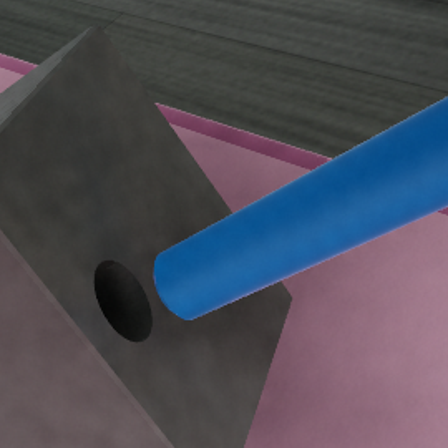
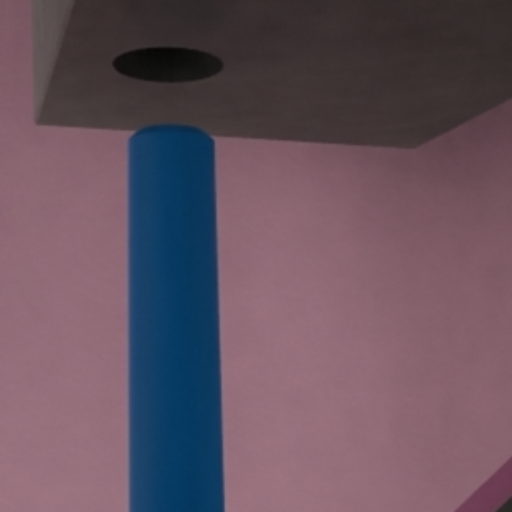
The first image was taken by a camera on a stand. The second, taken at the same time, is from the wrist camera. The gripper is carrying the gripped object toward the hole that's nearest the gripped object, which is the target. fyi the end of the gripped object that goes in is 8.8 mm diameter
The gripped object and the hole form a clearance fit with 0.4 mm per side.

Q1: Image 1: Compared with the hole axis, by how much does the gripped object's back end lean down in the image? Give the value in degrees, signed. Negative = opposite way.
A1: 1
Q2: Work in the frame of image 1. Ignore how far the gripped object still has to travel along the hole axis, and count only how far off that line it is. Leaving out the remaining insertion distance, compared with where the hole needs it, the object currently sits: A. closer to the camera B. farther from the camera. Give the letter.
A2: B
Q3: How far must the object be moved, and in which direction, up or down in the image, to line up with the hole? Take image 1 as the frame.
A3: 1 mm up
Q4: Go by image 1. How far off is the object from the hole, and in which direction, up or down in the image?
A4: 1 mm down
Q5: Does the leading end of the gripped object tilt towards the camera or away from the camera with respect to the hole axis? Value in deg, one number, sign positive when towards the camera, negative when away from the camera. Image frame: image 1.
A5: 1
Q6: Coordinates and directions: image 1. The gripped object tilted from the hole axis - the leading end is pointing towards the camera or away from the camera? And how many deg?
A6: towards, 1°
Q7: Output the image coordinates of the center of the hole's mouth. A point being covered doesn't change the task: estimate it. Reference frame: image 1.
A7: (123, 300)
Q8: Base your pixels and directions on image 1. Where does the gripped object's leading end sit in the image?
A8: (171, 289)
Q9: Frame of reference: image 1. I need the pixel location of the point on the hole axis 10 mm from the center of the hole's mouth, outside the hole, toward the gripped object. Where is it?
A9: (197, 262)
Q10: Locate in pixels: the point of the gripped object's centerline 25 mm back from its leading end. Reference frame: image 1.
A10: (386, 182)
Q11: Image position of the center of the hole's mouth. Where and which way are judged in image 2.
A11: (168, 65)
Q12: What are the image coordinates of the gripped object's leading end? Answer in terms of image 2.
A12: (170, 132)
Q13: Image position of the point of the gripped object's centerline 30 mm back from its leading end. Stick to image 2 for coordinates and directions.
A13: (175, 467)
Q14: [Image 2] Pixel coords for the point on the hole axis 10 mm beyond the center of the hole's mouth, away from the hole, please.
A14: (169, 183)
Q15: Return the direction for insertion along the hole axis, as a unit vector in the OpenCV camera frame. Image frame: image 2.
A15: [0.00, -1.00, -0.09]
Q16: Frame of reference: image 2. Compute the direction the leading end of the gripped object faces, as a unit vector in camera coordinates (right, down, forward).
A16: [-0.01, -0.99, -0.11]
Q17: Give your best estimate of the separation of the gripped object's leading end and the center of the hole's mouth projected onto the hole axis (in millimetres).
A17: 5 mm
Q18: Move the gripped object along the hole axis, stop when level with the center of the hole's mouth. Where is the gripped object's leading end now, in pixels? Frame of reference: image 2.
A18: (170, 71)
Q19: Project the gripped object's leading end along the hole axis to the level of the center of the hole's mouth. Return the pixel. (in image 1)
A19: (132, 308)
